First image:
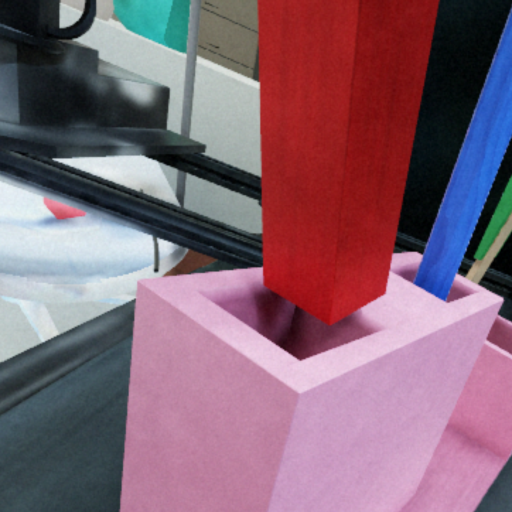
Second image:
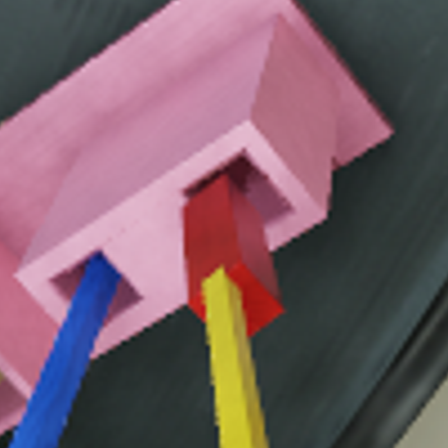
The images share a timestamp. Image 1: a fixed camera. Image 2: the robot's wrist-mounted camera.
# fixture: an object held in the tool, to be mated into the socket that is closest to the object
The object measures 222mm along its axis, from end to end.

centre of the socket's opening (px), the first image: (301, 311)
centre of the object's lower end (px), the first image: (327, 290)
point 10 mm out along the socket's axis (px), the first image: (313, 260)
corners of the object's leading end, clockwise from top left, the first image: (262, 285), (325, 260), (386, 294), (329, 327)
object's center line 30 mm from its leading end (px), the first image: (342, 111)
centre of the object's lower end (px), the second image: (220, 211)
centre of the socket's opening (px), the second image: (236, 202)
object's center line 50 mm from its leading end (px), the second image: (233, 288)
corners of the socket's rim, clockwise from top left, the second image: (178, 192), (244, 149), (295, 211), (229, 252)
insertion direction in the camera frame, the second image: [0.05, -0.41, 0.91]
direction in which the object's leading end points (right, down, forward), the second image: [-0.14, -0.28, 0.95]
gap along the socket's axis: 4.6 mm
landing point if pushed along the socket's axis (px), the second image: (222, 203)
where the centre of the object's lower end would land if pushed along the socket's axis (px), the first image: (321, 312)
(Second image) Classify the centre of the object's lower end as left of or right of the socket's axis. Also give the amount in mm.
left, 3.4 mm
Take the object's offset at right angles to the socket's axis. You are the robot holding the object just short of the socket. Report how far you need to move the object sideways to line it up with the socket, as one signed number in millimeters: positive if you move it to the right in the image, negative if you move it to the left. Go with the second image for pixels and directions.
+3.4 mm
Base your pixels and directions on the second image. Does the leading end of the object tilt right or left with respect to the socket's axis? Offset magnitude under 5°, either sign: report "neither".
left
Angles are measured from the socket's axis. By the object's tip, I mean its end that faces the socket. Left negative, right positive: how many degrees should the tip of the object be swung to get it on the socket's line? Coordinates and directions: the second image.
8°
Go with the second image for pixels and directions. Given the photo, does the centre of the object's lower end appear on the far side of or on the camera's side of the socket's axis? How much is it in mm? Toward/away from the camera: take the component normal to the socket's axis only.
far side, 1.4 mm
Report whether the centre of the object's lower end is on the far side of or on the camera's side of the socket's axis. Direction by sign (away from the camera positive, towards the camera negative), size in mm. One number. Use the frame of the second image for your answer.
1.4
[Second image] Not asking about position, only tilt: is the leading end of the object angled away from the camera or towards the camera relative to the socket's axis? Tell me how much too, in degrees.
away, 11°
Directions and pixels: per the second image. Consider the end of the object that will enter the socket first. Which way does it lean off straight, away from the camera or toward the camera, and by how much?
Away from the camera, 11°
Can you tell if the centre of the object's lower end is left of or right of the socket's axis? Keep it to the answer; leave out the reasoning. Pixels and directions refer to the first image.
right
